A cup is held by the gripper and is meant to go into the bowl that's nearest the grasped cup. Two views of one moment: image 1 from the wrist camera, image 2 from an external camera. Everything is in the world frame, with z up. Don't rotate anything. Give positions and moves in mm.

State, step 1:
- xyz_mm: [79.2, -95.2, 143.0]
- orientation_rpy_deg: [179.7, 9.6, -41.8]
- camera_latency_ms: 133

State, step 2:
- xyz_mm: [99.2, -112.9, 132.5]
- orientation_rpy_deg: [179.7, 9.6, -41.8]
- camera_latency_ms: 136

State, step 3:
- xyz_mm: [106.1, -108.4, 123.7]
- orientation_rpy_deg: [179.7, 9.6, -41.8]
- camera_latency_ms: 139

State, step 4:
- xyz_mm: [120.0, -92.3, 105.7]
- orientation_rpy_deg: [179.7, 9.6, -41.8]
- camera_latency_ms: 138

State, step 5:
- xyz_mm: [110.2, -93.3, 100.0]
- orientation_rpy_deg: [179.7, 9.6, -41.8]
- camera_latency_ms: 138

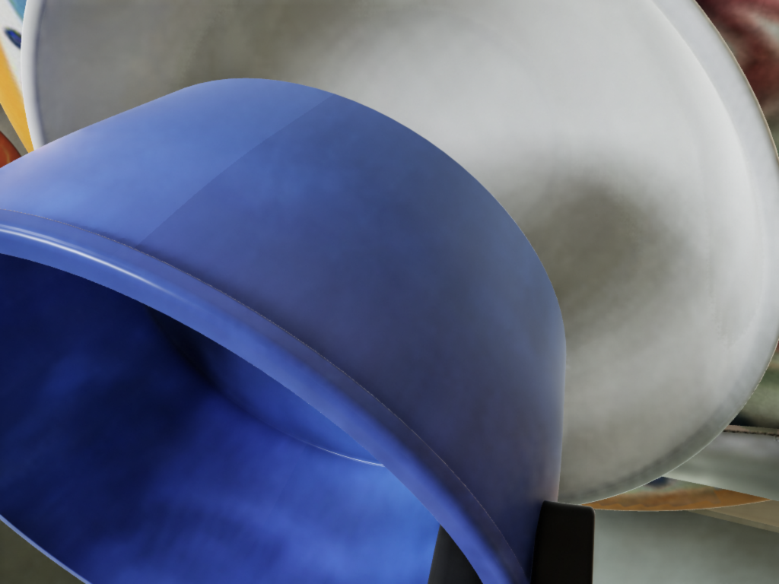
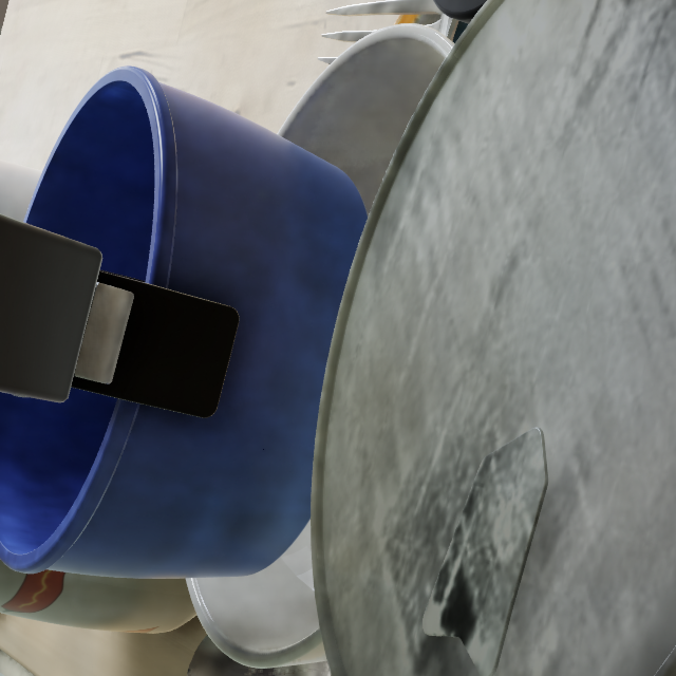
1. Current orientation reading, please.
[179.7, 9.6, -41.8]
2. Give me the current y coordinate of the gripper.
-93.3 mm
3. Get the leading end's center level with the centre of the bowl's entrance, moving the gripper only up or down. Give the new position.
[110.2, -93.3, 95.1]
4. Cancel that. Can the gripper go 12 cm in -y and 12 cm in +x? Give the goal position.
[230.2, -213.3, 100.0]
